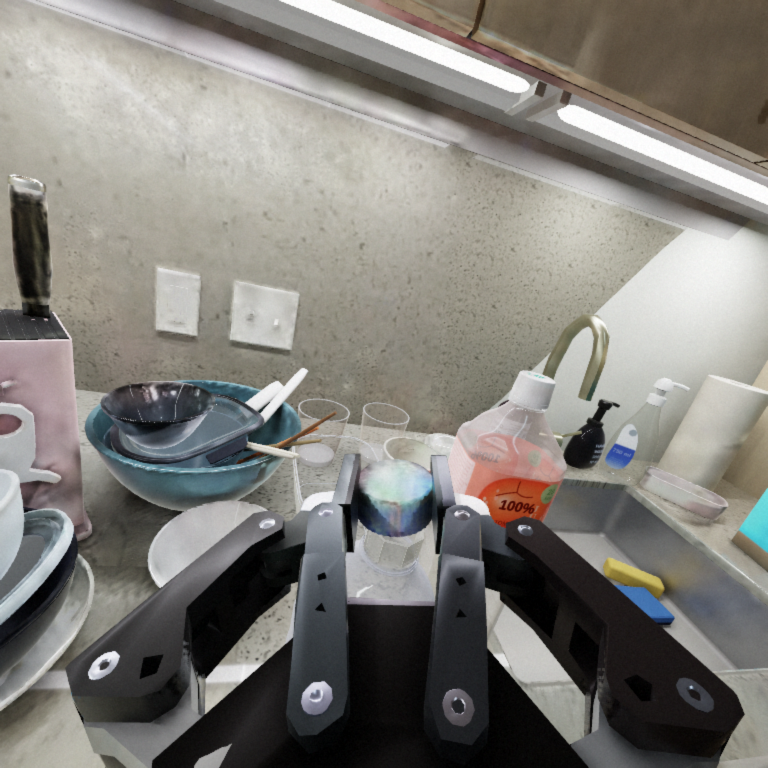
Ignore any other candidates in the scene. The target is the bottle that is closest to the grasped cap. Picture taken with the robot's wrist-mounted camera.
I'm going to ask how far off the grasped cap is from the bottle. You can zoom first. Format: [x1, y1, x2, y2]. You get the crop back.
[300, 430, 450, 580]
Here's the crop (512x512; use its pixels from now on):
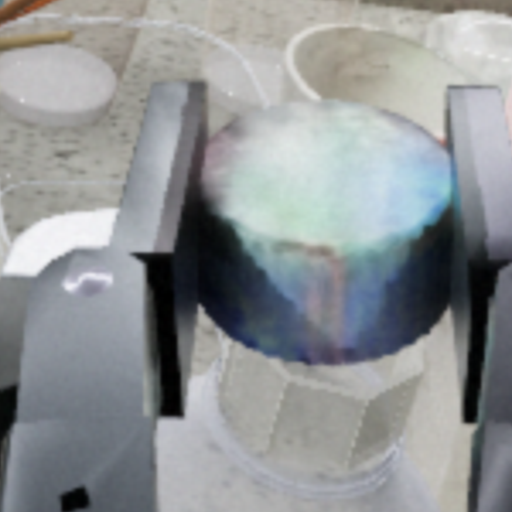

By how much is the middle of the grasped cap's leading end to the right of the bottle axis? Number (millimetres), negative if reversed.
-2.8

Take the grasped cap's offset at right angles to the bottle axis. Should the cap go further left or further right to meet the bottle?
right

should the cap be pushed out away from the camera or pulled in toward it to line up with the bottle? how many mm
pushed out away from the camera, 10.8 mm

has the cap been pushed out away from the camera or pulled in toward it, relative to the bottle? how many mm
pulled in toward the camera, 10.8 mm
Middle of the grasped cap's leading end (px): (323, 272)
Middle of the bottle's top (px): (331, 321)
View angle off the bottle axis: 51 degrees
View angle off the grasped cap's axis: 52 degrees
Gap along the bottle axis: 15.4 mm
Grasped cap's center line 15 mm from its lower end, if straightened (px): (351, 175)
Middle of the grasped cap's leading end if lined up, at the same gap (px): (357, 231)
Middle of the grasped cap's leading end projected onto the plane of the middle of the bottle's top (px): (295, 366)
